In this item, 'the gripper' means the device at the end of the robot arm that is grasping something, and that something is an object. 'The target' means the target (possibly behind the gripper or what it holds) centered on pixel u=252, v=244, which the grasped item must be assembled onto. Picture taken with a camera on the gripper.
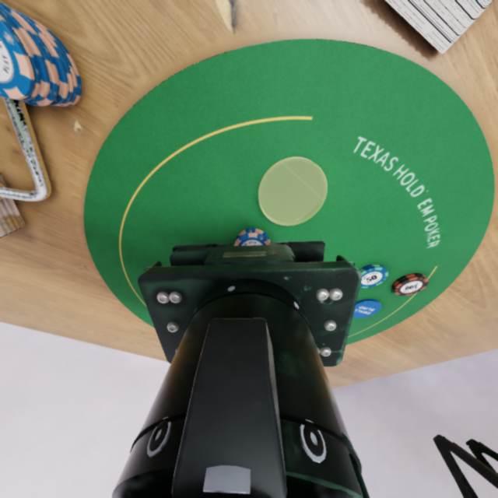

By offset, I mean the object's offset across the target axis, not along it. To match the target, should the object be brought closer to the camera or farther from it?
Farther
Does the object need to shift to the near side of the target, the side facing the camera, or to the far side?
far
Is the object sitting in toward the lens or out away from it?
in
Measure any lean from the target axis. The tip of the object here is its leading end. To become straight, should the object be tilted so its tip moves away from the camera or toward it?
It should be tilted so its tip moves toward the camera.
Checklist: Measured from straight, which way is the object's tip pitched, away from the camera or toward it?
The tip is pitched 7° away from the camera.
